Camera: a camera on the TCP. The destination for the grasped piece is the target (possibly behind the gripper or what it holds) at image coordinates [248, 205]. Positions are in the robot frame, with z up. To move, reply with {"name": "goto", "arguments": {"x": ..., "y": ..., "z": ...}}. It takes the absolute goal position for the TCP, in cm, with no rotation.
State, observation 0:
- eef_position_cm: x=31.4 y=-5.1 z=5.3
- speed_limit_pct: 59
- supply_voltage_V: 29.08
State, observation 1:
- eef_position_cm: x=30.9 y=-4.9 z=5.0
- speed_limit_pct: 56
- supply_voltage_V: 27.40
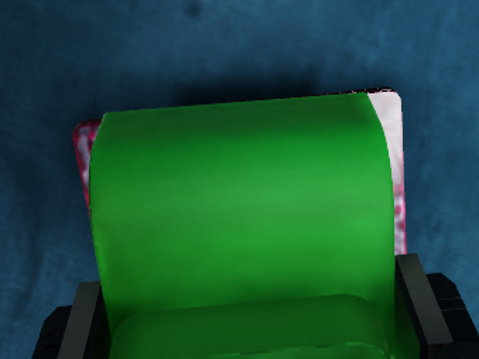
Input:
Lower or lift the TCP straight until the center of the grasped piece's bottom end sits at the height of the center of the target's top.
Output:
{"name": "goto", "arguments": {"x": 30.9, "y": -4.9, "z": 3.1}}

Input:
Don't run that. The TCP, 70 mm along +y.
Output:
{"name": "goto", "arguments": {"x": 30.9, "y": 2.1, "z": 5.0}}
